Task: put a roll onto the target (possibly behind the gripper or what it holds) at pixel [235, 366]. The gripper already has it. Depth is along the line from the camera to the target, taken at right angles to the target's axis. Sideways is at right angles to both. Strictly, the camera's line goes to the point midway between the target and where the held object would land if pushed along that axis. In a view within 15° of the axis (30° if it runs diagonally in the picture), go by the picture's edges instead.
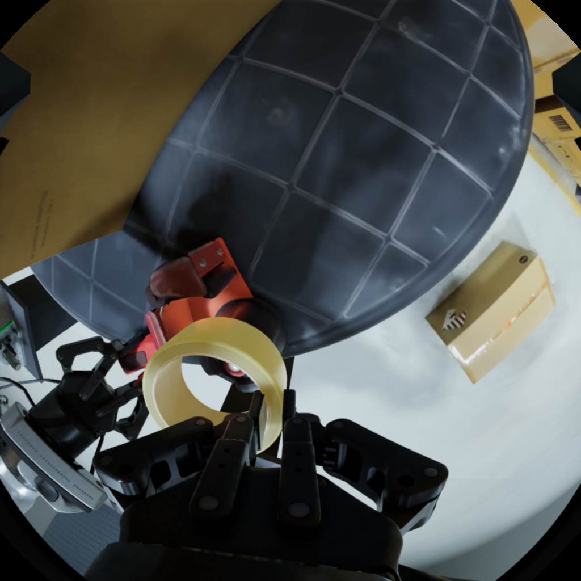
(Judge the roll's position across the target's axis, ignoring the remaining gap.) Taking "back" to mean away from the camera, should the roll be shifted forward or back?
back
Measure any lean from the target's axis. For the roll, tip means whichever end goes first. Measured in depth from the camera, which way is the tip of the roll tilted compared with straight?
Away from the camera
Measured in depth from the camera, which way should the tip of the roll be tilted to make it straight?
Toward the camera
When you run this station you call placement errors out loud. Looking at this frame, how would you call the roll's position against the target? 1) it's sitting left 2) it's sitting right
1
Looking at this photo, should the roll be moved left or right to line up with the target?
It should be moved right.
